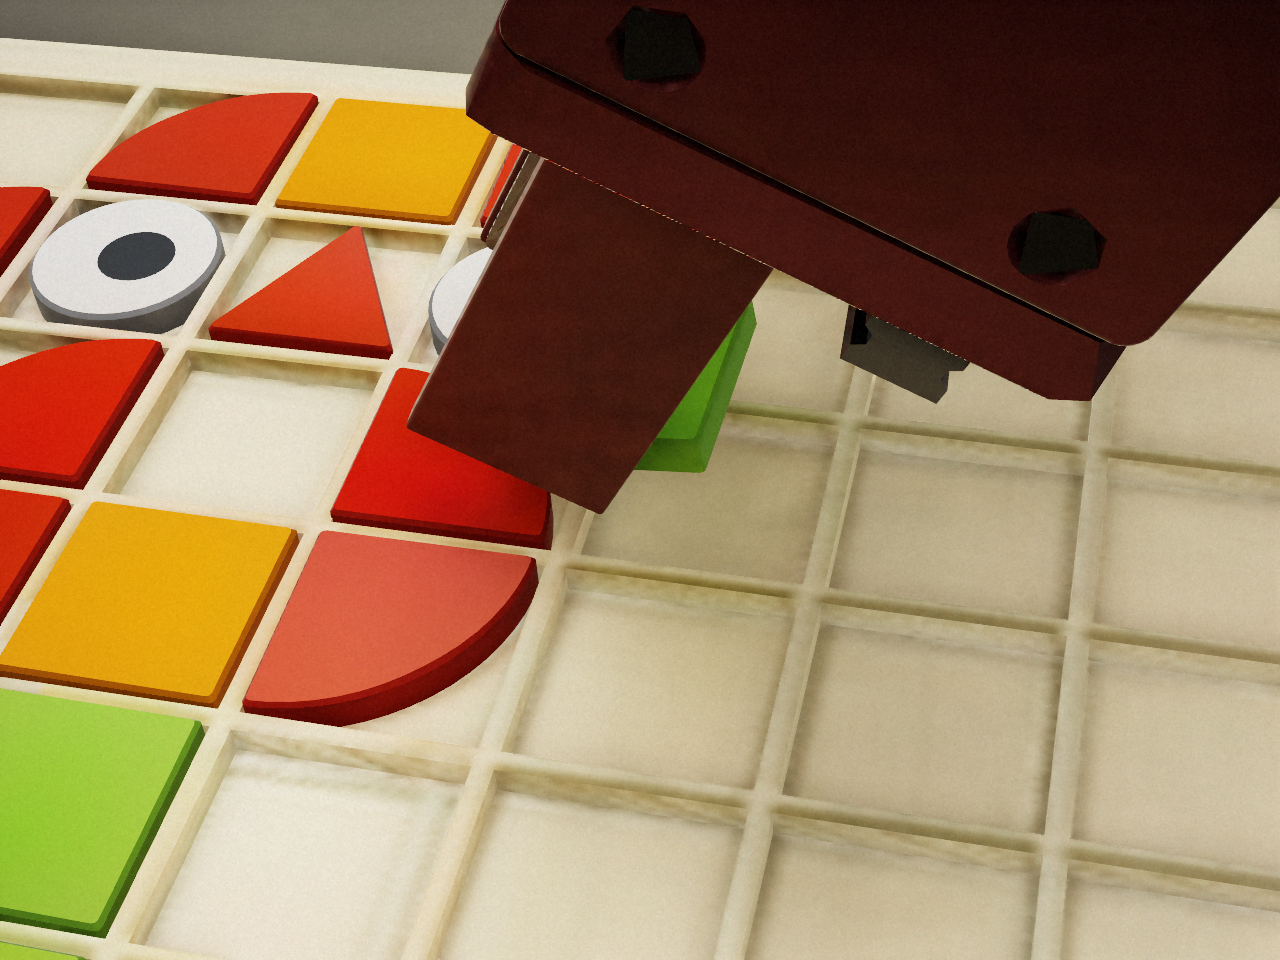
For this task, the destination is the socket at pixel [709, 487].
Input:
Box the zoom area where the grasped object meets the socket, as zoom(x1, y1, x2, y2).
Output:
zoom(160, 210, 880, 930)
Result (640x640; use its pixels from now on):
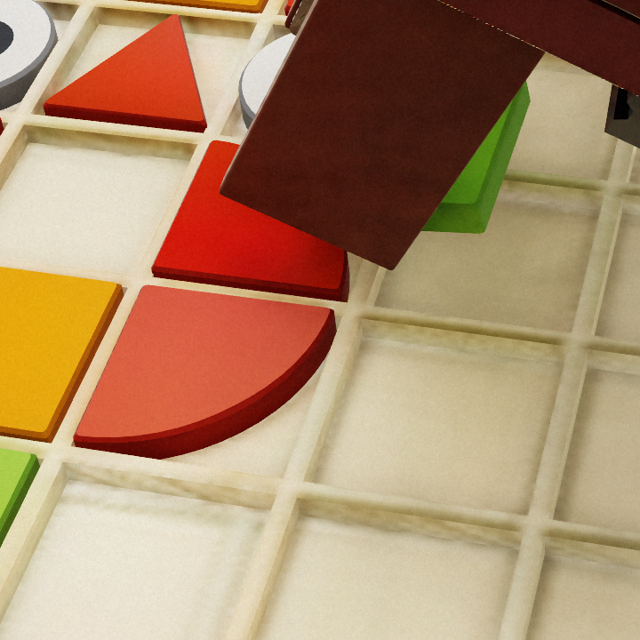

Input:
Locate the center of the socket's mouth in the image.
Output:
(488, 247)

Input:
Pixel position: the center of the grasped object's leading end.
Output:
(412, 160)

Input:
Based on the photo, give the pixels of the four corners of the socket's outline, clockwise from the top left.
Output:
(412, 168), (605, 191), (572, 334), (364, 305)

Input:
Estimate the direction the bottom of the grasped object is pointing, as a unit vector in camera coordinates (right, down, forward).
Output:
[0.20, 0.72, 0.67]

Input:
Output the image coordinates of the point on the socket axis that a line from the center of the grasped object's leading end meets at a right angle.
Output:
(486, 189)

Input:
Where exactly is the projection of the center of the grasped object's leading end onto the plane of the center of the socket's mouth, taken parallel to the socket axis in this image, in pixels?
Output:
(417, 217)

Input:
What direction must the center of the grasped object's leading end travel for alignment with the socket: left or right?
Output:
right

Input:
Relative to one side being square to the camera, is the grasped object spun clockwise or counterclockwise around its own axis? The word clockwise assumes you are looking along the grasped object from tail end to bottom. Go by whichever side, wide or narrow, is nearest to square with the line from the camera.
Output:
clockwise

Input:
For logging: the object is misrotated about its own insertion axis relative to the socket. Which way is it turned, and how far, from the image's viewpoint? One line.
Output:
clockwise 2 degrees

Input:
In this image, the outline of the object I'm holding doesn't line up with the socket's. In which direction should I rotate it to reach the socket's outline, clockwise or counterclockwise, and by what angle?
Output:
Counterclockwise, 2°.

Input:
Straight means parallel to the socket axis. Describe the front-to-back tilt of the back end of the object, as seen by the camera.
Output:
Leaning away from the camera

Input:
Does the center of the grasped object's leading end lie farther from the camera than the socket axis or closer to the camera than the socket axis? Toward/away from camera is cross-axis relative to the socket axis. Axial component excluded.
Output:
farther

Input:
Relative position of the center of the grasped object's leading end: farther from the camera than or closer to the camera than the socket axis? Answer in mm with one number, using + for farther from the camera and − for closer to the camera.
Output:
6.4

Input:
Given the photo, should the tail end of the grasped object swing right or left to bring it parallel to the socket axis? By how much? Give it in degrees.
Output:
8° right

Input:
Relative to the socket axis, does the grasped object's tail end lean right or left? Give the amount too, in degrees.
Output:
8° left
